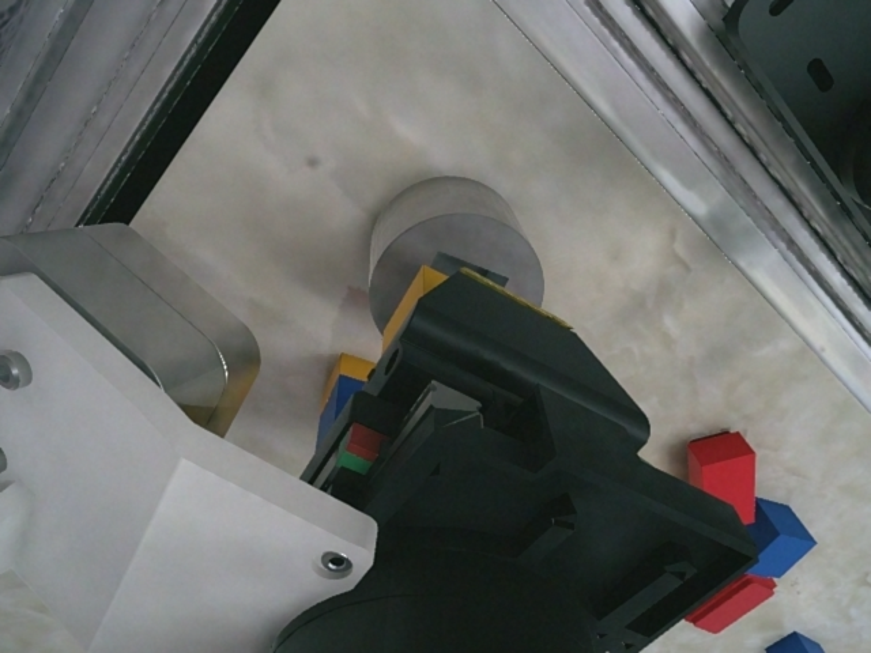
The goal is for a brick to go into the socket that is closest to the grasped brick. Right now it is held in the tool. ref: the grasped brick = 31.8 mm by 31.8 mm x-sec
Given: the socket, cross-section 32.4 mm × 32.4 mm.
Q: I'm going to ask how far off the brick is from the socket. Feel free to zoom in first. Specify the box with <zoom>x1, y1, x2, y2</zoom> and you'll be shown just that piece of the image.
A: <zoom>340, 160, 580, 400</zoom>
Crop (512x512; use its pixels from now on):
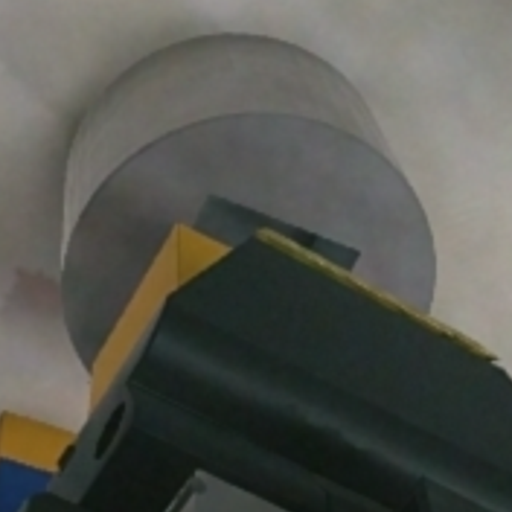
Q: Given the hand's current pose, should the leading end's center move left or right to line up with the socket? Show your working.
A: Leading end at (214, 334), socket at (250, 292)
Gap along the axis ≈ 25.4 mm
Pushed straight in, it lands at (203, 266)
Its miss has a component of 40.7 px left
Scale that way ≈ 5.19 px/mm
Offset = 40.7 / 5.19 = 7.8 mm
Final answer: right
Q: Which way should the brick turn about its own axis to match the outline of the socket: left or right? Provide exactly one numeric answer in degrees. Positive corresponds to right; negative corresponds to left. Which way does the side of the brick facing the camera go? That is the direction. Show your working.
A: Across its leading end, its midline runs from (133, 296) to (293, 370)
Matched to the socket, that would run from (130, 301) to (296, 364)
So it's rolled about 4° right
Final answer: -4
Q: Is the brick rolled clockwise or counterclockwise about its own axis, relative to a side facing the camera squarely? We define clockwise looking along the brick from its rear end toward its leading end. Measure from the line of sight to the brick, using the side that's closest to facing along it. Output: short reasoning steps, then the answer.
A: Across its leading end, its midline runs from (133, 296) to (293, 370)
Square to the camera, that would run from (123, 338) to (306, 329)
So it's rolled about 32° clockwise
Final answer: clockwise
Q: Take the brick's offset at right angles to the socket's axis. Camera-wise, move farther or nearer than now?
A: Farther
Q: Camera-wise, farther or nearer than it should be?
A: Nearer
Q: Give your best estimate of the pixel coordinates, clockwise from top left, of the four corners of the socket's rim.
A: (209, 192), (362, 251), (287, 383), (141, 333)
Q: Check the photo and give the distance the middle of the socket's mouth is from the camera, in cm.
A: 24.0 cm
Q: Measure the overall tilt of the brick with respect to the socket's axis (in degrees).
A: 3 deg
